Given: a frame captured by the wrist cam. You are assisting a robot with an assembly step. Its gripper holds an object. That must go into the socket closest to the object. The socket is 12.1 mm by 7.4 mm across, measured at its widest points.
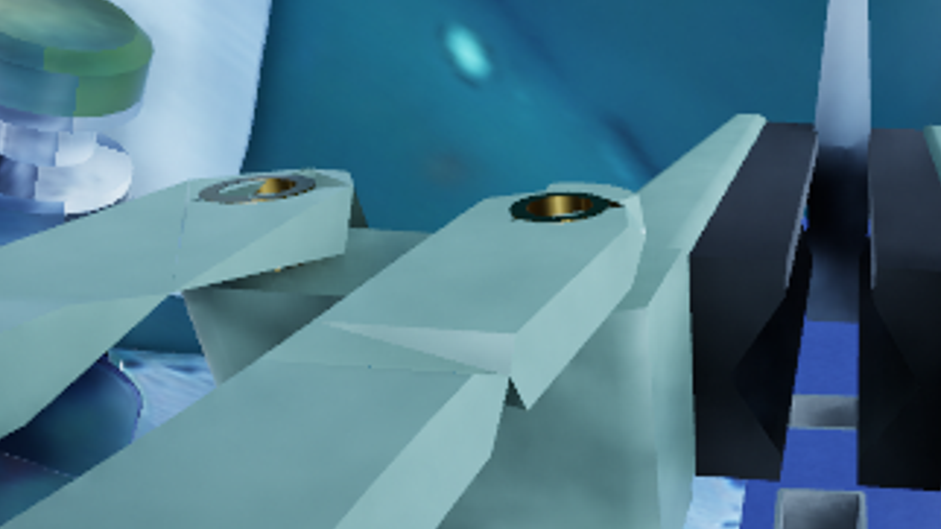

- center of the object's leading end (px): (833, 316)
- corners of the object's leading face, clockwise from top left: (808, 309), (859, 311), (859, 323), (806, 320)
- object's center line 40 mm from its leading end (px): (846, 49)
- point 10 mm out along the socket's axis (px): (826, 368)
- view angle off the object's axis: 60.7°
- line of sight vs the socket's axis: 45.3°
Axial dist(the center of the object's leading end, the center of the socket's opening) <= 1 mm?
no
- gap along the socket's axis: 22.8 mm
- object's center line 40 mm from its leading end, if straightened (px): (847, 58)
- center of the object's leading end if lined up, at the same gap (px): (829, 307)
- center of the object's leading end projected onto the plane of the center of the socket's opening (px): (827, 420)
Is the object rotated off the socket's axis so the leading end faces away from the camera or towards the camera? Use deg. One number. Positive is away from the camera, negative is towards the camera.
-7.7
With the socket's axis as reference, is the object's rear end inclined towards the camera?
no
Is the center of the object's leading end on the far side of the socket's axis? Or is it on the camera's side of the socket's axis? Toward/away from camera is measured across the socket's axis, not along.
camera's side
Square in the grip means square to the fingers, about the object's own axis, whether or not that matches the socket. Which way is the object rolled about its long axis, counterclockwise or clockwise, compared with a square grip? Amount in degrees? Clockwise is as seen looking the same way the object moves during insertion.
clockwise, 0.1°
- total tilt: 7.7°
